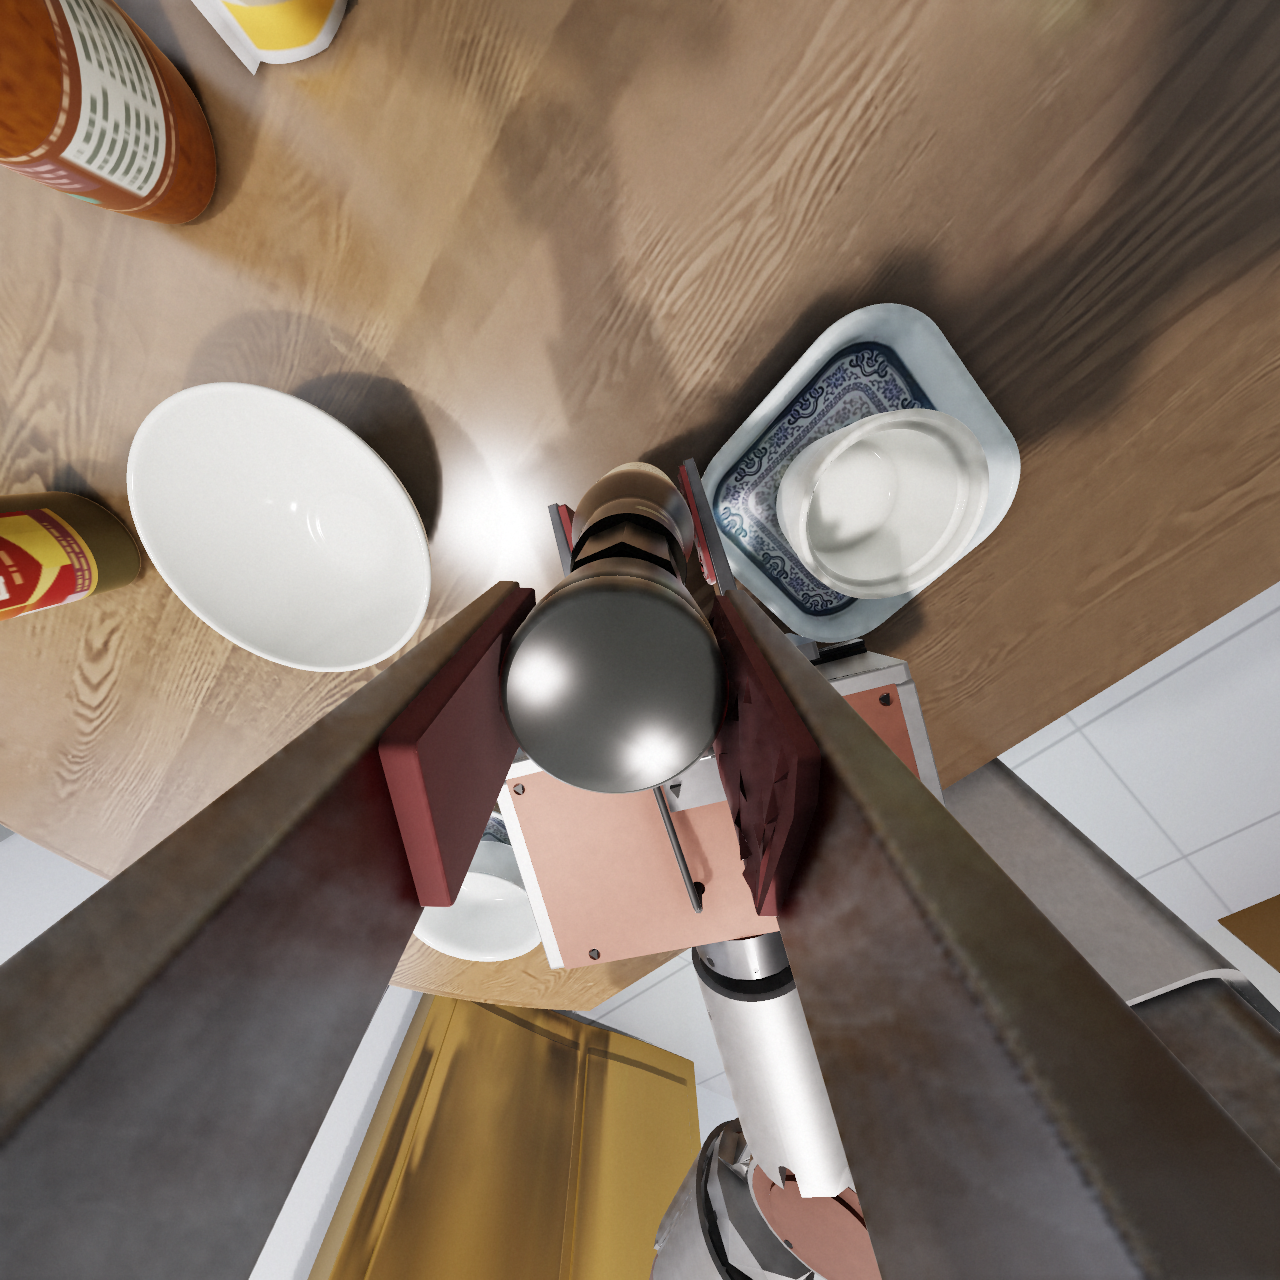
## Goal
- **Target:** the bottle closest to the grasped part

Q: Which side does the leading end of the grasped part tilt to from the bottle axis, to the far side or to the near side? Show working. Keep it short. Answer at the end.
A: Leading end at [621, 640]
20 mm back along its center line: [616, 680]
If it were straight, that would be at [614, 697]
The difference has a component of 16.3 px to the near side
At about 5.89 px/mm, that's 16.3 / 5.89 = 2.8 mm
Its tail end leans asin(2.8 / 20) = 8° that way, so its leading end points to the far side
=> far side
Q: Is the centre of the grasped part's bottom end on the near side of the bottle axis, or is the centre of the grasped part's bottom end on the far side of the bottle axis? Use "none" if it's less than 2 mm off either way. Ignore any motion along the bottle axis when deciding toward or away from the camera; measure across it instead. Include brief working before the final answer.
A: Leading end at [621, 640], bottle at [623, 606]
Gap along the axis ≈ 7.0 mm
Pushed straight on, it lands at [623, 625]
Its miss has a component of 19.8 px to the far side
Scale that way ≈ 4.58 px/mm
Offset = 19.8 / 4.58 = 4.3 mm
=> far side
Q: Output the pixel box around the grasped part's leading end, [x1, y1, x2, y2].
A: [539, 557, 703, 714]
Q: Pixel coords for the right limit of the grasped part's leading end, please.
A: [702, 650]
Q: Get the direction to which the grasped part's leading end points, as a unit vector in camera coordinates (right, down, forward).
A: [-0.01, -0.29, 0.96]
